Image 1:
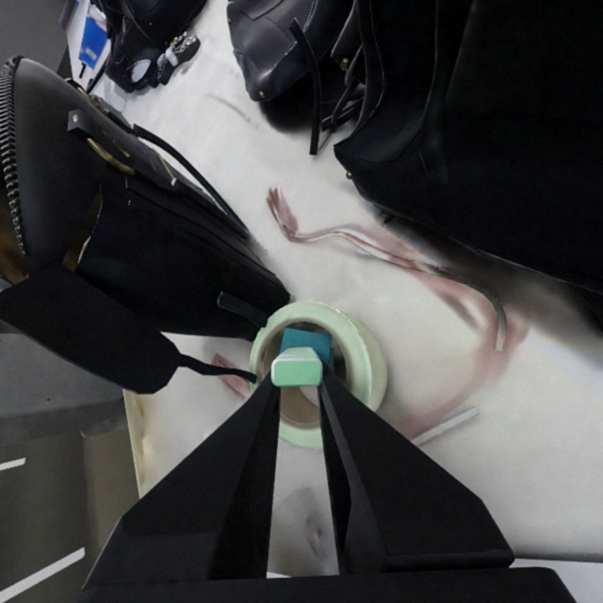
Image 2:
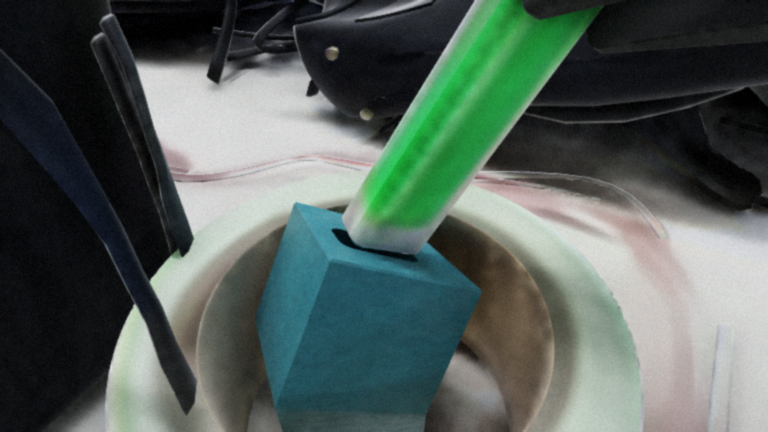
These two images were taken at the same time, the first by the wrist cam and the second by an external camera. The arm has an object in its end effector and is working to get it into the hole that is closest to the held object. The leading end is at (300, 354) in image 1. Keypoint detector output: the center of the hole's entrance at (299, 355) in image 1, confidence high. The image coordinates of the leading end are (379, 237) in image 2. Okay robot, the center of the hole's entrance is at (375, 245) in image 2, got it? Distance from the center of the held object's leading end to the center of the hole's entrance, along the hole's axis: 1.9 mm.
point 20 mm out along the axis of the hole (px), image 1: (299, 348)
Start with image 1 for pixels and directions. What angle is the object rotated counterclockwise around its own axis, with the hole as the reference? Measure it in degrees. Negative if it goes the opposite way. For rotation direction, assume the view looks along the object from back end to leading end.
+11
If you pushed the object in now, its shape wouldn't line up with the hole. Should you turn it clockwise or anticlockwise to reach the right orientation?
Turn it clockwise.
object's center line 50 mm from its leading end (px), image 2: (510, 45)
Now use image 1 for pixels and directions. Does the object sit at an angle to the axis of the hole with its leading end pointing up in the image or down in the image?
up
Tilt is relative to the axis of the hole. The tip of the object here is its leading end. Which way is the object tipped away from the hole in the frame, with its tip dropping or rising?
rising
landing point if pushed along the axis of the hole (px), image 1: (300, 355)
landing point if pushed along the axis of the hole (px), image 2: (376, 244)
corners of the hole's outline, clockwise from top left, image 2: (328, 226), (402, 244), (422, 264), (342, 246)
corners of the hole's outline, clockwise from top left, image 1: (287, 345), (314, 350), (311, 365), (284, 360)
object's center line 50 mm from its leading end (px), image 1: (298, 361)
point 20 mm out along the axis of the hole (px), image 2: (406, 166)
